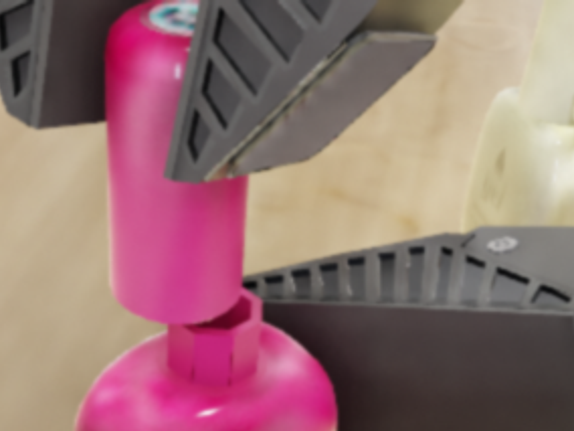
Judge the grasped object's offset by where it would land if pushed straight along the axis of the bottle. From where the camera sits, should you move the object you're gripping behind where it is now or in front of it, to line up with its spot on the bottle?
In front
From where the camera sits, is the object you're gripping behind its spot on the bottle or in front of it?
Behind
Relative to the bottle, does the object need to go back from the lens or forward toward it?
Forward toward the lens, 1.8 mm.
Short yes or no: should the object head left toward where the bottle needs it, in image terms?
No
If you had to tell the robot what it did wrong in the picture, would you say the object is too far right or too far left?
I'd say it's too far left.
